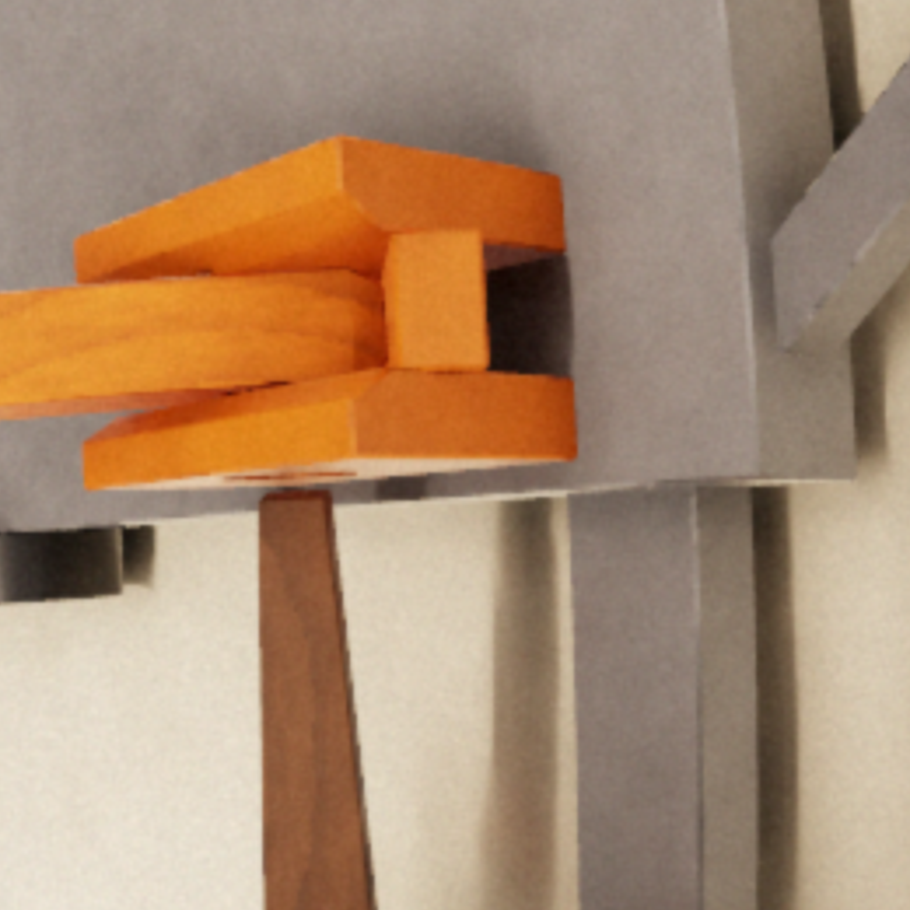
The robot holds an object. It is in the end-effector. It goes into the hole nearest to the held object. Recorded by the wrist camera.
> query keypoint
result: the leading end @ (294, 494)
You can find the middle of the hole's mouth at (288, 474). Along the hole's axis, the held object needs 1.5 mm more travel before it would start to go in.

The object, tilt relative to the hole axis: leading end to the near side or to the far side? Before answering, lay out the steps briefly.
If it were straight, the object would be seen about 88° from end-on
It's seen about 97° from end-on
Its back end leans 97 - 88 = 9° to the far side, so its leading end points to the near side
=> Near side
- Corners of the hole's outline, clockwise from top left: (225, 477), (350, 469), (349, 472), (229, 480)
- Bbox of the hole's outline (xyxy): [225, 469, 350, 480]
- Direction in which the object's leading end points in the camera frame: [-0.06, -0.97, -0.25]
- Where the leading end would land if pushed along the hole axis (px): (293, 472)
